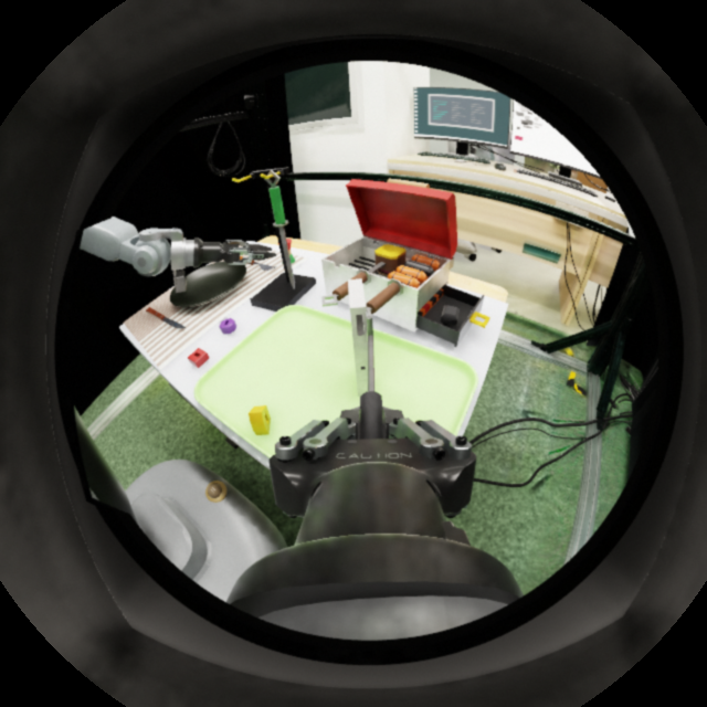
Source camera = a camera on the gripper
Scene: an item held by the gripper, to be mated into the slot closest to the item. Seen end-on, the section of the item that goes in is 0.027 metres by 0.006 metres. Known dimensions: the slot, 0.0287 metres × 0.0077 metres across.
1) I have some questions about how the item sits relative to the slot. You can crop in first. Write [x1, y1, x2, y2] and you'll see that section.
[310, 280, 430, 400]
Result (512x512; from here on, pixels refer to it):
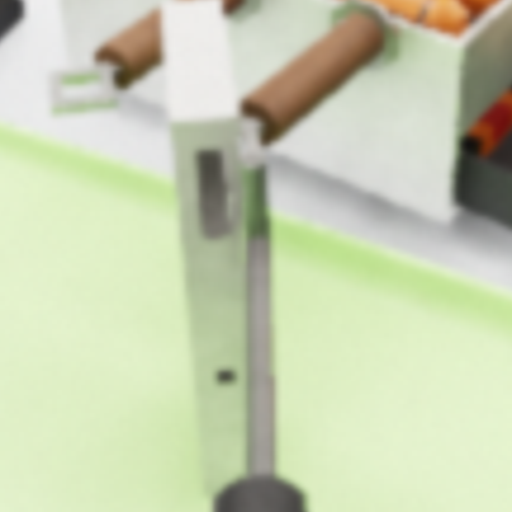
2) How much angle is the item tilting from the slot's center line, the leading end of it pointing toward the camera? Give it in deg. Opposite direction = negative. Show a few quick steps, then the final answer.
If it were straight, the item would be seen about 40° from end-on
It's seen about 35° from end-on
Its rear end leans 40 - 35 = 5° toward the camera, so its leading end points away from the camera
Answer: -5
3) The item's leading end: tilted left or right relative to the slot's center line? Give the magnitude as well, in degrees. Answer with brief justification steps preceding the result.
Leading end at (256, 199)
50 mm back along its center line: (257, 330)
If it were straight, that would be at (277, 343)
The difference has a component of 18.6 px left
At about 4.65 px/mm, that's 18.6 / 4.65 = 4.0 mm
Its rear end leans asin(4.0 / 50) = 5° that way, so its leading end points right
Answer: right, 5°
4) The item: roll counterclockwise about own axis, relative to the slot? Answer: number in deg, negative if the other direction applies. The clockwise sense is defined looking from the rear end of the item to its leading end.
2
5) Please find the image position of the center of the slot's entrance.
(214, 195)
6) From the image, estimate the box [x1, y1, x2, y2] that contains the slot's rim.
[195, 148, 231, 239]
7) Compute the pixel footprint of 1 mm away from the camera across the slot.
3.1
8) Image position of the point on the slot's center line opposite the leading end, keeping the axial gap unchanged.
(215, 203)
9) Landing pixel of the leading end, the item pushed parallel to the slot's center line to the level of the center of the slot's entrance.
(255, 191)
